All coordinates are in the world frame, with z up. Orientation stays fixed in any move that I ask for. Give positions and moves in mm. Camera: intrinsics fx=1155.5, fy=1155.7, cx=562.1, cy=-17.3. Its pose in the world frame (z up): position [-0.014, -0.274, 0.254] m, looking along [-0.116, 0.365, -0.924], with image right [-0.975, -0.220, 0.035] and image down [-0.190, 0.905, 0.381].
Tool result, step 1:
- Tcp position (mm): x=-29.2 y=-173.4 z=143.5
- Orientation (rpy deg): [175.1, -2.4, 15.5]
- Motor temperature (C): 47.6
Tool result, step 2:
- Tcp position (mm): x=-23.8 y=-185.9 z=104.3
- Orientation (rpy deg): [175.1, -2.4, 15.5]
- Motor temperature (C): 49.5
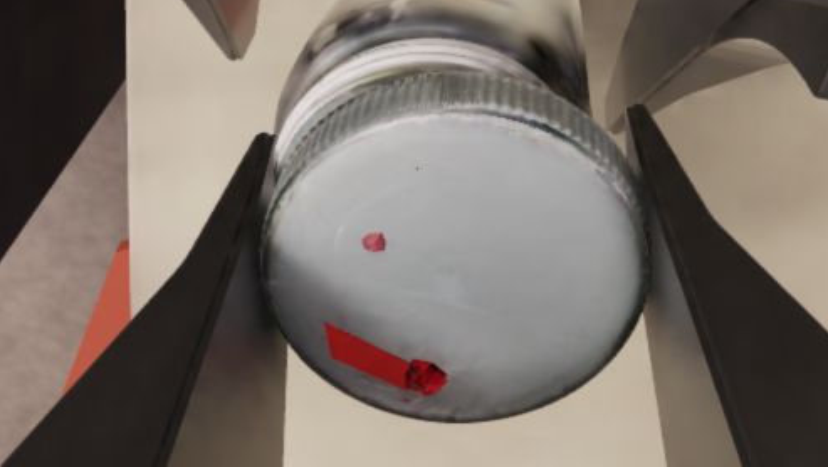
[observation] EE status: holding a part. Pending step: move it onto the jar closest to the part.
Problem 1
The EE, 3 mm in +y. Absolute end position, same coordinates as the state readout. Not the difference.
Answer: x=-23.8 y=-182.9 z=104.3
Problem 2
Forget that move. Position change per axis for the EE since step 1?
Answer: x=5.4 y=-12.5 z=-39.2
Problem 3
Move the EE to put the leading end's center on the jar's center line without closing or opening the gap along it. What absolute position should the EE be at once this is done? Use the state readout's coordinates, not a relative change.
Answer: x=-18.8 y=-186.3 z=104.3
